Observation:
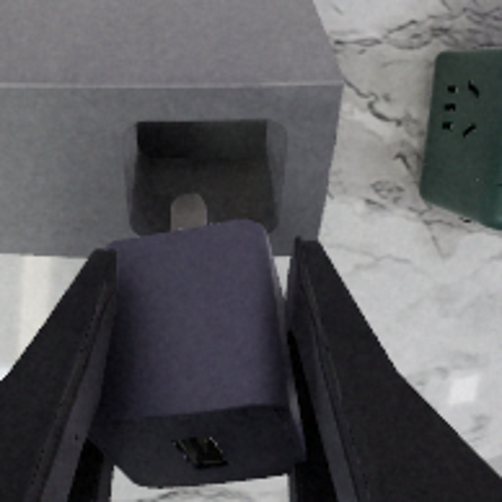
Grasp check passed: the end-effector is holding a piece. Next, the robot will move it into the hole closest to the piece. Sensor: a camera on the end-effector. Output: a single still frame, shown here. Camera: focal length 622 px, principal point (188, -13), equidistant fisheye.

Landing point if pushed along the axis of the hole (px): (195, 187)
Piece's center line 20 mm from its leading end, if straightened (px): (197, 300)
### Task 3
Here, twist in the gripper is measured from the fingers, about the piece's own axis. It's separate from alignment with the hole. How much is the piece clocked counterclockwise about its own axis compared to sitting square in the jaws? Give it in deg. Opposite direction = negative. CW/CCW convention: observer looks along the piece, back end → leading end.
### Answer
14
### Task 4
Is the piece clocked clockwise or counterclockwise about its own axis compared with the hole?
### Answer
Counterclockwise
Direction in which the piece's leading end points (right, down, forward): [-0.01, -0.42, 0.91]
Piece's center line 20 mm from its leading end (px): (198, 300)
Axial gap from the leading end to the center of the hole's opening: 8.9 mm
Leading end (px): (196, 218)
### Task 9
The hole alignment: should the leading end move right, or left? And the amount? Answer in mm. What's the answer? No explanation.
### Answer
1.8 mm right
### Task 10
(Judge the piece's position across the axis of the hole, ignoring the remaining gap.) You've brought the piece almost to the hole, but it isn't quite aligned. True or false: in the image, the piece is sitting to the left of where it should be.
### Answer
True
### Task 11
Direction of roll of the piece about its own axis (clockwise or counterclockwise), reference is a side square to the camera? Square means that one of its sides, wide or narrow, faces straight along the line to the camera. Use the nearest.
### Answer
Counterclockwise
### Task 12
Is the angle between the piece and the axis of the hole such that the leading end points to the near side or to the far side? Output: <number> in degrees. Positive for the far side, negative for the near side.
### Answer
0
